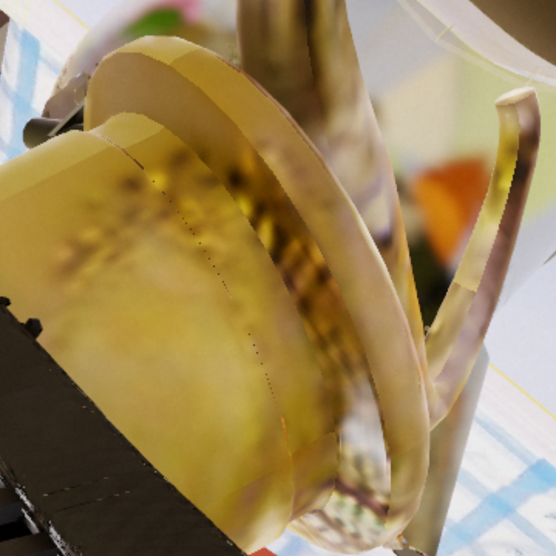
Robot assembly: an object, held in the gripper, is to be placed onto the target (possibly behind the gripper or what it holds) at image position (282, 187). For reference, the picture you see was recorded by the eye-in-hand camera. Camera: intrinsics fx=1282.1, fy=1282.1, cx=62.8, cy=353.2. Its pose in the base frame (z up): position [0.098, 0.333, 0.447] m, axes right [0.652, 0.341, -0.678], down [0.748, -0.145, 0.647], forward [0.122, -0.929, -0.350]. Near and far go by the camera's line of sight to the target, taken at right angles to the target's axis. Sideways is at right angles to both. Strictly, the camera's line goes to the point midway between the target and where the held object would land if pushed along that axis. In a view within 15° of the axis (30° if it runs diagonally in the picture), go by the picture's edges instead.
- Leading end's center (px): [262, 288]
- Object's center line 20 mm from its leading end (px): [114, 363]
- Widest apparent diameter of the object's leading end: 547 px
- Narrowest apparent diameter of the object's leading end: 212 px
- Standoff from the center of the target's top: 11.2 mm
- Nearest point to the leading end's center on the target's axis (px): [223, 245]
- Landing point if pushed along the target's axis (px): [320, 229]

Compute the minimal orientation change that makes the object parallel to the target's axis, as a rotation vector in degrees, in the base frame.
[-9, 16, 0]

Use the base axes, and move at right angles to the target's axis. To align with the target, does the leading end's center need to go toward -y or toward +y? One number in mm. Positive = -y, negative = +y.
0.5

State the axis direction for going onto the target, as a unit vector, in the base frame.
[0.00, 0.00, -1.00]

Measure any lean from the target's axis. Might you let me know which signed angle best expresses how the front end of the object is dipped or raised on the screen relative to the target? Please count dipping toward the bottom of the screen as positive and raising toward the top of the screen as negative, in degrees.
+17°

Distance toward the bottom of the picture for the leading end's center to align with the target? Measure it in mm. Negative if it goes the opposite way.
-6.8

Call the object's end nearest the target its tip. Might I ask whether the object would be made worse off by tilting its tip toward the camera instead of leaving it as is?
Yes
